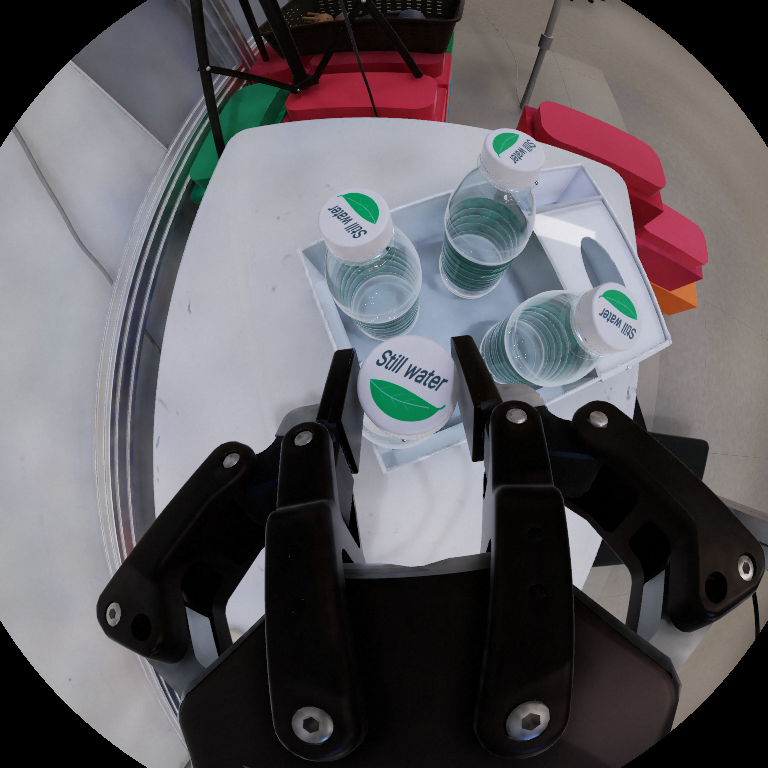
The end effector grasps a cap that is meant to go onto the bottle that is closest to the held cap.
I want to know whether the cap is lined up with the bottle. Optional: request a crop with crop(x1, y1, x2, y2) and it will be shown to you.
crop(300, 310, 490, 500)
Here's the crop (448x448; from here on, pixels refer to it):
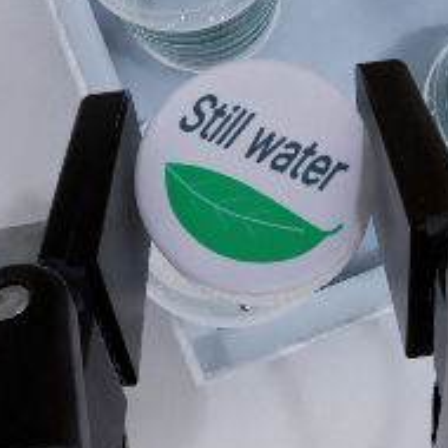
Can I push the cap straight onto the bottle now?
Not yet. Tilt the cap's back end 2° to the right and 12° toward the bottom of the picture, pivoting on its leading end. Move the cap 8.4 mm to the left and 4.7 mm toward the bottom of the picture. Then guide it straight on.
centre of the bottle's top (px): (208, 222)
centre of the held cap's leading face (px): (259, 194)
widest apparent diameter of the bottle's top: 157 px
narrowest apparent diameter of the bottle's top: 154 px
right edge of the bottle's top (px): (288, 223)
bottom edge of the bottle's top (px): (208, 301)
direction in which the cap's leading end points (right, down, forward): [0.13, 0.22, 0.97]
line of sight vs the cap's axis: 12°
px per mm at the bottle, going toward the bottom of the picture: 6.1
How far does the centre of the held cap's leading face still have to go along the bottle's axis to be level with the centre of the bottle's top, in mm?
Hard to tell from nearly end-on: about 3 to 16 mm. A look from the side would help.
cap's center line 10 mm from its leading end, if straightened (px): (259, 196)
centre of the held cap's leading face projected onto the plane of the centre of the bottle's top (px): (260, 193)
